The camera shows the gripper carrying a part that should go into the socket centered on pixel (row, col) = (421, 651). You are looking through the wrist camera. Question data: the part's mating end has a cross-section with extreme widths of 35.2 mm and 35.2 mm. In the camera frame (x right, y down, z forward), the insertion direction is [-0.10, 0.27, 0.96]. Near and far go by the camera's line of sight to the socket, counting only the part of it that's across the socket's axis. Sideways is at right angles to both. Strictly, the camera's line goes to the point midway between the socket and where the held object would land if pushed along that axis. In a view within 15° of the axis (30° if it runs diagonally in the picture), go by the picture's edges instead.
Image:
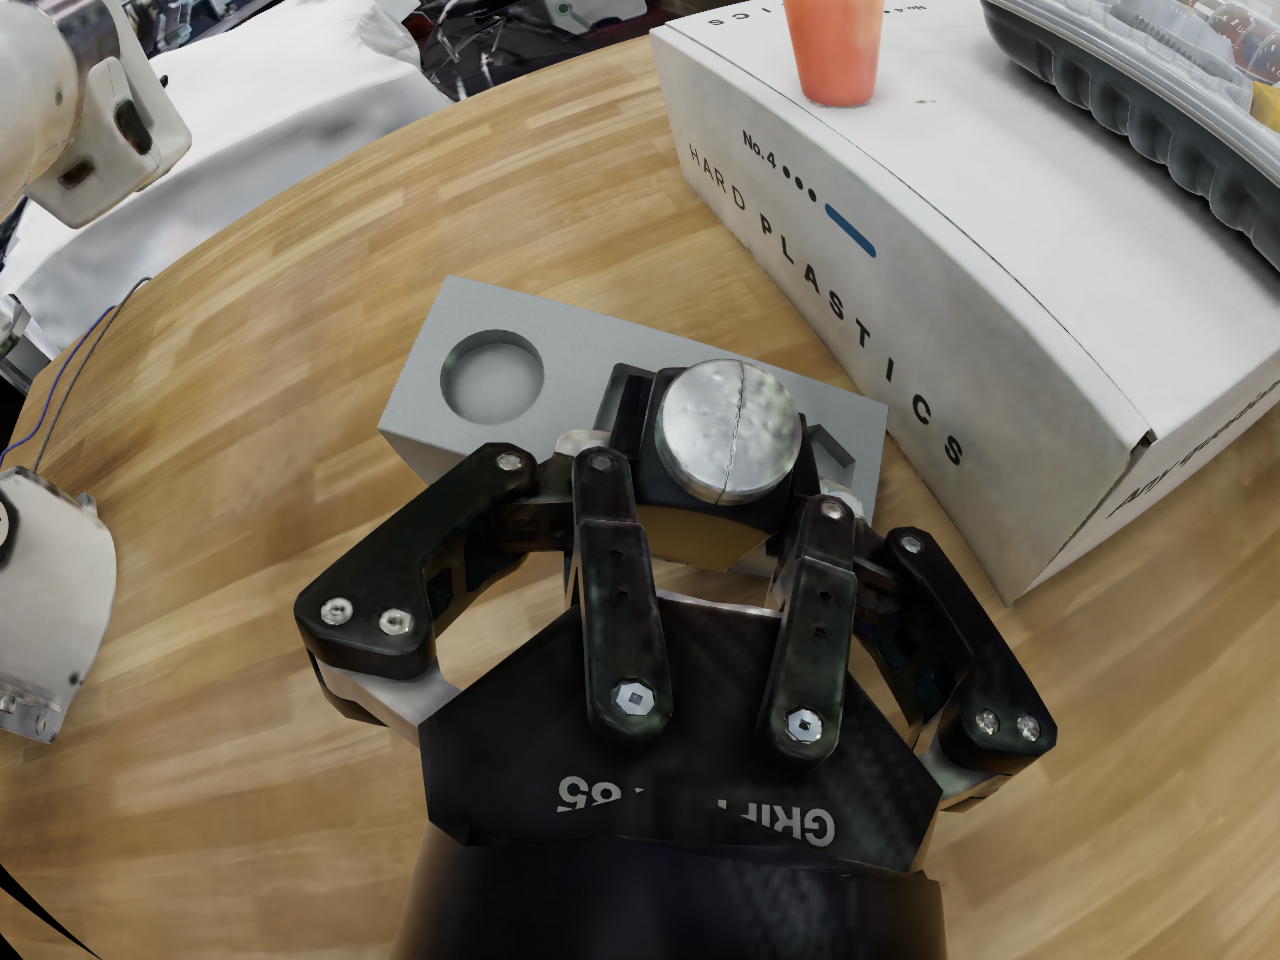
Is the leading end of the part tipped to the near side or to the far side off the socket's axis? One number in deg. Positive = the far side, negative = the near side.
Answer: -1
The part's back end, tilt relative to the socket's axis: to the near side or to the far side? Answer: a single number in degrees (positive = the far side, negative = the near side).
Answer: 1
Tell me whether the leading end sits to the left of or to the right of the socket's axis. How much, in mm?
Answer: 19.3 mm right
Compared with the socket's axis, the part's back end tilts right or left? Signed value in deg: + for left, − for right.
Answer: 1
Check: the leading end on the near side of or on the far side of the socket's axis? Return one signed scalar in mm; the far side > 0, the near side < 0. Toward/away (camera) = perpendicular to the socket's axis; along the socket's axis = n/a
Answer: -25.3
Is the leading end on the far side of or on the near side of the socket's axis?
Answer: near side
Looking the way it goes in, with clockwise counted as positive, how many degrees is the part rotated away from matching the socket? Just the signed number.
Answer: -4
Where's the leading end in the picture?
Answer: [680, 506]
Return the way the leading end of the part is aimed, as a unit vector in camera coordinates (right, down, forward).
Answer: [-0.09, 0.29, 0.95]
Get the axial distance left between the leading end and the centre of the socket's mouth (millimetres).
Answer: 9.0
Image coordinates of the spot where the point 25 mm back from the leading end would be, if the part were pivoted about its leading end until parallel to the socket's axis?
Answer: [695, 485]
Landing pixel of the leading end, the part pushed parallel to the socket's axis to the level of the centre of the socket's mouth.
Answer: [676, 513]
